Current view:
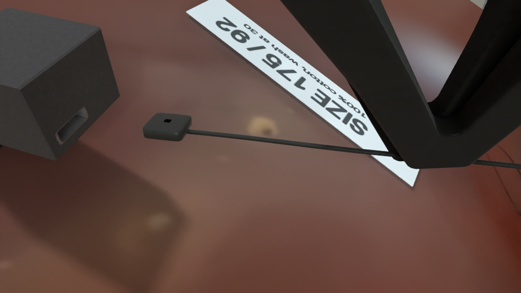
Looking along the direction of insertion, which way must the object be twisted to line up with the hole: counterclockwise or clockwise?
counterclockwise
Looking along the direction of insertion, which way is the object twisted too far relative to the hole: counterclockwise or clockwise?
clockwise
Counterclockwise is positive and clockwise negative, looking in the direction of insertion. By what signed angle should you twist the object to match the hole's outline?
+15°
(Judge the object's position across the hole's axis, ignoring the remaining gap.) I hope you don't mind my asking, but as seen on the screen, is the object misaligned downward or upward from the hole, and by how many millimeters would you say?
Upward, 6.0 mm
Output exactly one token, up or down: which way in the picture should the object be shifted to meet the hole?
down
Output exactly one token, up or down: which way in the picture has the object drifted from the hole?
up
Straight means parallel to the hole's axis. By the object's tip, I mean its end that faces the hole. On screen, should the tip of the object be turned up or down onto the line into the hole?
up
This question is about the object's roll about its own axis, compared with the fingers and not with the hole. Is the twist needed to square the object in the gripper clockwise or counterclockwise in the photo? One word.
counterclockwise
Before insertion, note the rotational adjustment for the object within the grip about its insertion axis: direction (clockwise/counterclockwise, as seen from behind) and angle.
Counterclockwise, 18°
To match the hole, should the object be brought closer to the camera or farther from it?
Farther
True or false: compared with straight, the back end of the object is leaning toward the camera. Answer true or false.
false
